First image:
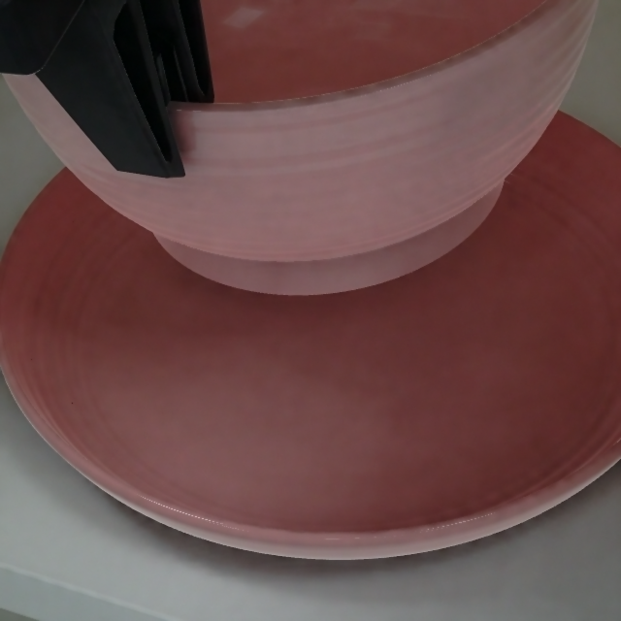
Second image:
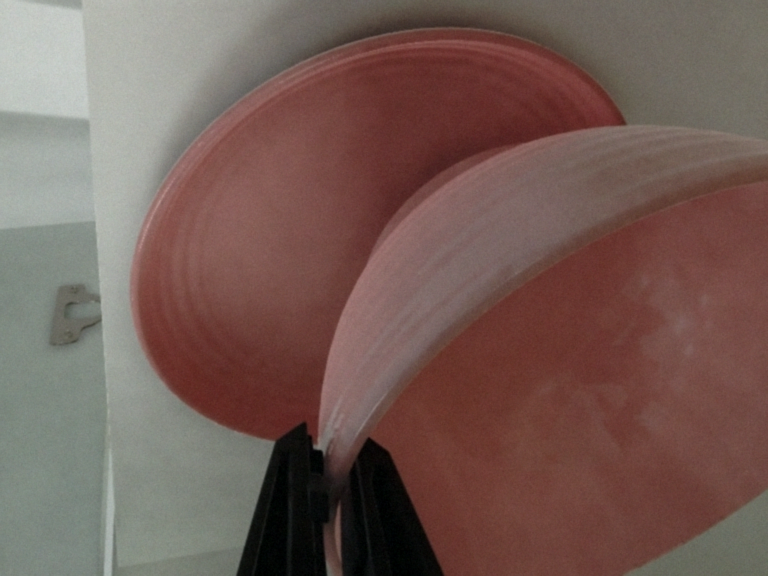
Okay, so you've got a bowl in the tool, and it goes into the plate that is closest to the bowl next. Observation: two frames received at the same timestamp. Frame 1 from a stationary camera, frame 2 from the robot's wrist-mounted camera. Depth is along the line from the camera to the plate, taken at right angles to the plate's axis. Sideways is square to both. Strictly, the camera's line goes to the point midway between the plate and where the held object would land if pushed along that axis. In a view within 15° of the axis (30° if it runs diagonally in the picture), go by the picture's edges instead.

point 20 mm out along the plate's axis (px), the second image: [427, 337]
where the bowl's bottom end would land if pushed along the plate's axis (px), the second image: [486, 260]
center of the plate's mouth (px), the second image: [407, 294]
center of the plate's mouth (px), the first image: [345, 271]
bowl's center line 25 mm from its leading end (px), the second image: [530, 321]
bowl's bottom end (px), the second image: [494, 272]
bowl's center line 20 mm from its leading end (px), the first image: [314, 113]
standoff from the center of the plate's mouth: 7 mm
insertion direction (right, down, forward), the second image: [-0.29, -0.66, 0.69]

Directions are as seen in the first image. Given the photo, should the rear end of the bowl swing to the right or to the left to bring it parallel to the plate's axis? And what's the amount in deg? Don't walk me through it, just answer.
5° right

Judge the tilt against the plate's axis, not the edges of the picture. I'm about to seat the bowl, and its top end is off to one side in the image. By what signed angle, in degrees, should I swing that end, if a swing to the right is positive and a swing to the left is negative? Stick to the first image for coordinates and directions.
5°
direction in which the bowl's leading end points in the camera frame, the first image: [0.12, 0.74, 0.66]
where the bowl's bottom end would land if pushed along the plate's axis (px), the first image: [325, 198]

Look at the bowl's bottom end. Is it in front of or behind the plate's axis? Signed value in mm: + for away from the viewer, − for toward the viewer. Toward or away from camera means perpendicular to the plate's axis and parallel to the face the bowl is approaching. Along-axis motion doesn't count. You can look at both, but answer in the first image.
+29
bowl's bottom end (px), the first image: [324, 177]
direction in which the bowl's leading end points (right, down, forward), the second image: [-0.29, -0.60, 0.75]
